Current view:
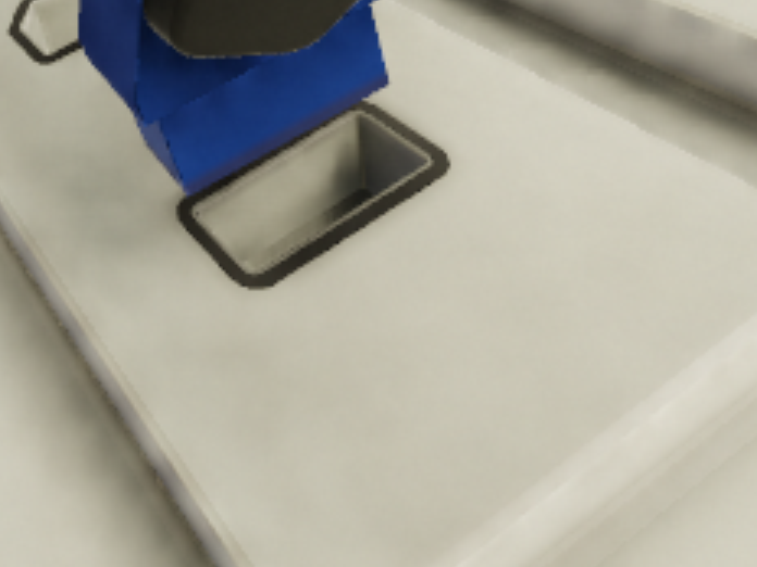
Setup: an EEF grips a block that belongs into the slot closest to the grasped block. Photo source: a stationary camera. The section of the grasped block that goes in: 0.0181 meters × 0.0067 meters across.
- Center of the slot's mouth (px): (309, 186)
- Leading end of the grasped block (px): (263, 115)
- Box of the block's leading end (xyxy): [145, 42, 391, 197]
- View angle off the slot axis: 39.7°
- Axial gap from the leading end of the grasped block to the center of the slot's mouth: 13 mm
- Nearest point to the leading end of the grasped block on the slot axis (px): (296, 77)
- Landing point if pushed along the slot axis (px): (278, 224)
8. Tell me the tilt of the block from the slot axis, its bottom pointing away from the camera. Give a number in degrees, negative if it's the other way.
-1.3
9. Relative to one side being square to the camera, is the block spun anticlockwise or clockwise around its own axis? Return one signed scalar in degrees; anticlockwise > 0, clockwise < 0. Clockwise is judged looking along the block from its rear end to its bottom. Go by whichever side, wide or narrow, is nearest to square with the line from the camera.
23.3
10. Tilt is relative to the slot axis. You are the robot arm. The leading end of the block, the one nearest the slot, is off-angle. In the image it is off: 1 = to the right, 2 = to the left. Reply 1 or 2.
1
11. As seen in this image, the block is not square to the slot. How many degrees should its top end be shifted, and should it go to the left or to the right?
7.3 degrees, to the right
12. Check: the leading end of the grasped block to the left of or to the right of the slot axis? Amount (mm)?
Left, 3 mm
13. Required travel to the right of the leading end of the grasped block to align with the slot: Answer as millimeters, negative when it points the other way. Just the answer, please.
3
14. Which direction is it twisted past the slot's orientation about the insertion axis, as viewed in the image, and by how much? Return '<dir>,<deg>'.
clockwise,6.1
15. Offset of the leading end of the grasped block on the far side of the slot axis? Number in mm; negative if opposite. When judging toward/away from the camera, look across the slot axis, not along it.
-4
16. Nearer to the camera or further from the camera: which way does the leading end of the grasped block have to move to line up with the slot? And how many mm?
Further, 4 mm
